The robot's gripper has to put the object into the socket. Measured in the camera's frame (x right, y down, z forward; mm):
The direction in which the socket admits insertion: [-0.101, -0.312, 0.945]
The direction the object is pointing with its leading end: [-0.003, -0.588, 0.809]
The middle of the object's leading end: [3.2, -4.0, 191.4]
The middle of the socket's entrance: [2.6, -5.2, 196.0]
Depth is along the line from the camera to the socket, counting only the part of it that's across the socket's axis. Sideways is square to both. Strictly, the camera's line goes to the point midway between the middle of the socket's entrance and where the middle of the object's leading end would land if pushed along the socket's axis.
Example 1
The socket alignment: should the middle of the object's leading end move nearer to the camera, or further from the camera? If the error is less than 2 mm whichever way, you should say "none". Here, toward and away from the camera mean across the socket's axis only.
none
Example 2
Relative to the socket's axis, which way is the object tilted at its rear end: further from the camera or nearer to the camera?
further
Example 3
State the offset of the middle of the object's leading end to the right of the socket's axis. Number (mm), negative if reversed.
0
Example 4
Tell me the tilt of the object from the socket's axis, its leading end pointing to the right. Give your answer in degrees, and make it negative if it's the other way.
11
